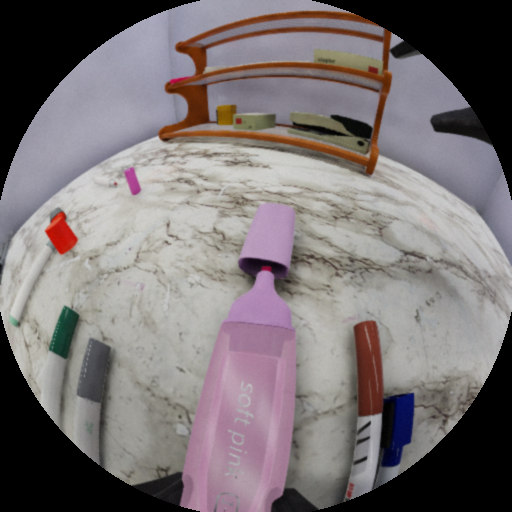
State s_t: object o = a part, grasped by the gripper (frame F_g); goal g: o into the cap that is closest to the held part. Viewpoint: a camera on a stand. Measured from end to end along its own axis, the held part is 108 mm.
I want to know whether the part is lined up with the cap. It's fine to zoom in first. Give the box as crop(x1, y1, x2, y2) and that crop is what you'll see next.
crop(240, 210, 350, 320)
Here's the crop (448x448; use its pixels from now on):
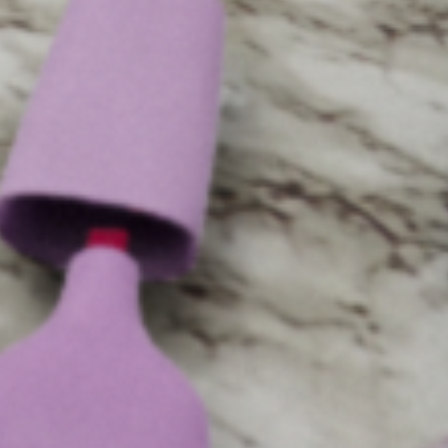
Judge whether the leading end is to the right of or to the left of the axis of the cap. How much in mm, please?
right, 1.4 mm
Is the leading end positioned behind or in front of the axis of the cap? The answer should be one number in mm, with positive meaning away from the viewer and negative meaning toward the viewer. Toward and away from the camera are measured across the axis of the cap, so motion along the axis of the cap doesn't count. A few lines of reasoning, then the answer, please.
Leading end at [109, 230], cap at [93, 239]
Gap along the axis ≈ 1.1 mm
Pushed straight in, it lands at [111, 222]
Its miss has a component of 21.2 px toward the viewer
Scale that way ≈ 5.2 px/mm
Offset = 21.2 / 5.2 = 4.1 mm
=> -4.1
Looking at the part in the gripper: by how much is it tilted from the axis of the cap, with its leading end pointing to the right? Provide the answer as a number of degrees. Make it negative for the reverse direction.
-4
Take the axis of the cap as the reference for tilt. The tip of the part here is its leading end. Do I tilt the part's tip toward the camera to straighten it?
Yes.
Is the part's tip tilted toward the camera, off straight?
No.
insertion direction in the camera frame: [0.22, -0.76, 0.61]
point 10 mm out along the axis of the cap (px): [74, 316]
